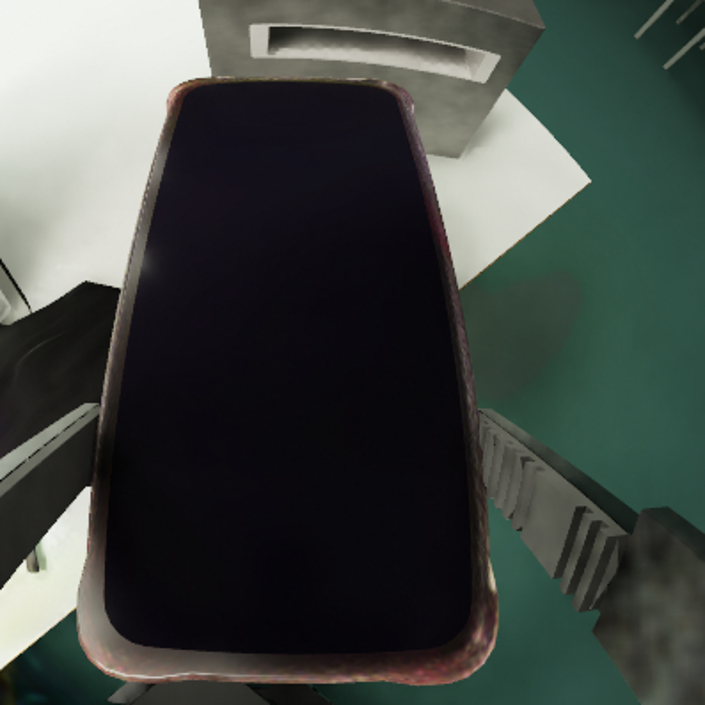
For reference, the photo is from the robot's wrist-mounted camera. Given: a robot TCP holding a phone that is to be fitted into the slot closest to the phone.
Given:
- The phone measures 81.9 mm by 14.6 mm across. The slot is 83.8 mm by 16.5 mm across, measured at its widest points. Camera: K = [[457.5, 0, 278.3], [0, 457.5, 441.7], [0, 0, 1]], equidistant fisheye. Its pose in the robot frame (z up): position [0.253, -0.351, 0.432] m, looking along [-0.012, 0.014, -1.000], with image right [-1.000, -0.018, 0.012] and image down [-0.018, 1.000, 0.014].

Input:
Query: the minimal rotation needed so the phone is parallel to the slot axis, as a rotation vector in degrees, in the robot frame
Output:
[-16, 0, 0]
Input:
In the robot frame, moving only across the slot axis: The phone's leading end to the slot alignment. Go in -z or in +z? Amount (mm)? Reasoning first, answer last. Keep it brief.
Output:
Move right ≈ 33.0 mm, along [-0.99, 0.00, 0.15]
Move away from the camera ≈ 1.6 mm, along [-0.15, 0.00, -0.99]
z: 33.0 × 0.15 + 1.6 × -0.99 = 3.4 mm
=> +z, 3.4 mm
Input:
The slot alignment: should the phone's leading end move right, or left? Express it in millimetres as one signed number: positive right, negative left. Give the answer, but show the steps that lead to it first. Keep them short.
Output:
Leading end at (290, 89), slot at (377, 48)
Gap along the axis ≈ 24.9 mm
Pushed straight in, it lands at (290, 47)
Its miss has a component of 87.0 px left
Scale that way ≈ 2.64 px/mm
Offset = 87.0 / 2.64 = 33.0 mm
=> 33.0
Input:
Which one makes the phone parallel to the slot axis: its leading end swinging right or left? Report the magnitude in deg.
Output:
right, 2°
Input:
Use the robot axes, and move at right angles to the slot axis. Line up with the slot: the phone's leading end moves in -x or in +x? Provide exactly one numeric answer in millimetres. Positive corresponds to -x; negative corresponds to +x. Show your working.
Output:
Move right ≈ 33.0 mm, along [-0.99, 0.00, 0.15]
Move away from the camera ≈ 1.6 mm, along [-0.15, 0.00, -0.99]
x: 33.0 × -0.99 + 1.6 × -0.15 = -32.9 mm
=> 32.9
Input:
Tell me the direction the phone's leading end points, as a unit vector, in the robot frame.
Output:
[0.00, -0.96, -0.28]
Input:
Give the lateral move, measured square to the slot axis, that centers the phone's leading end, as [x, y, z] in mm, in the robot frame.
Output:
[-32.8, 0.0, 3.4]
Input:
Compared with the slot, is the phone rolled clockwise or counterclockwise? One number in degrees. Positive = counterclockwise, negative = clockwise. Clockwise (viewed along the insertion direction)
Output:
1
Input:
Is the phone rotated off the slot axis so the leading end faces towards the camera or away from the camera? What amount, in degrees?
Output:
away, 16°
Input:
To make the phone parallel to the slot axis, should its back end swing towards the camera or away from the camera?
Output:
away
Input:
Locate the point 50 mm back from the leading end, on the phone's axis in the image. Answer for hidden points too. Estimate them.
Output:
(290, 173)
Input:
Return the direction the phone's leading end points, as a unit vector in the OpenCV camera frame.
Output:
[0.01, -0.96, 0.27]
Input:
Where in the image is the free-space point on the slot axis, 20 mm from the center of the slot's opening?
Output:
(382, 81)
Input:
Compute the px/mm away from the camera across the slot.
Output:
1.7
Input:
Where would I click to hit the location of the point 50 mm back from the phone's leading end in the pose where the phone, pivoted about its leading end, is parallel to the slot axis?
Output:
(288, 201)
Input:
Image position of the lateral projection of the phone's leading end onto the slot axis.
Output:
(383, 90)
